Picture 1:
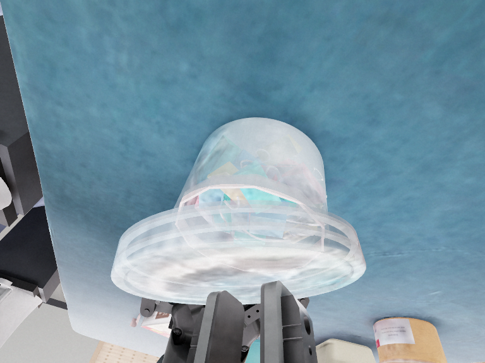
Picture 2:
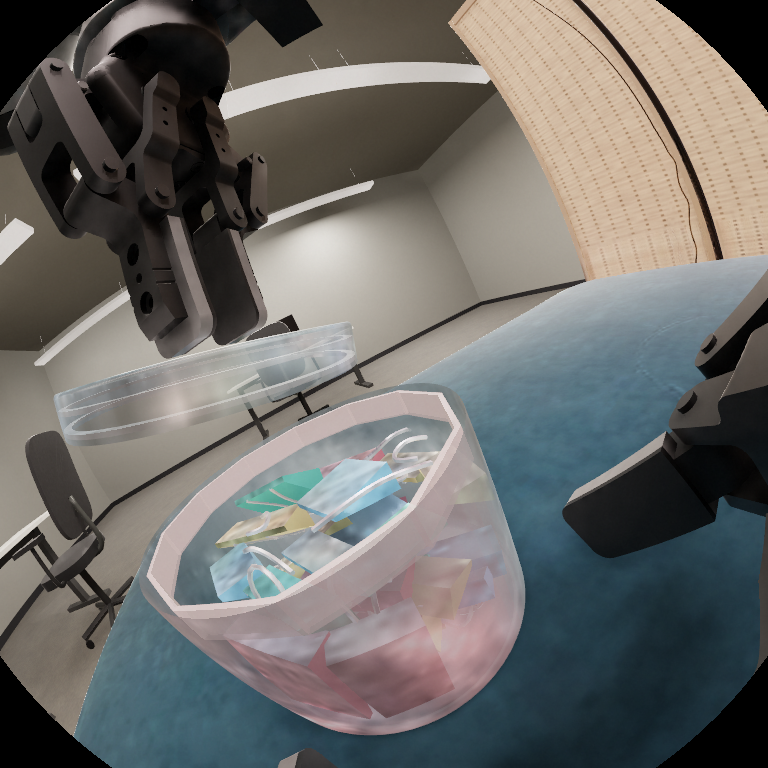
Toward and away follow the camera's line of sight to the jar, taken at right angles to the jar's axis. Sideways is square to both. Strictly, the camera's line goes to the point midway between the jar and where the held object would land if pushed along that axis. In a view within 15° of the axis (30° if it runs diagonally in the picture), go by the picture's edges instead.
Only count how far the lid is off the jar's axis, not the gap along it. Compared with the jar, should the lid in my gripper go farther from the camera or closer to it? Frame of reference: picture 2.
It should go closer to the camera.
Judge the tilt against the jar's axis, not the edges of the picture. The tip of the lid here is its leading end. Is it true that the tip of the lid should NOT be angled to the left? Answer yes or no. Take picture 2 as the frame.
yes
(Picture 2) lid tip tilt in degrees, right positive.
-14
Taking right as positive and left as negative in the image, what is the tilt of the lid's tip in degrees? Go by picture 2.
-14°
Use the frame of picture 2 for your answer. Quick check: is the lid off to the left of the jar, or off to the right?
It's off to the left.
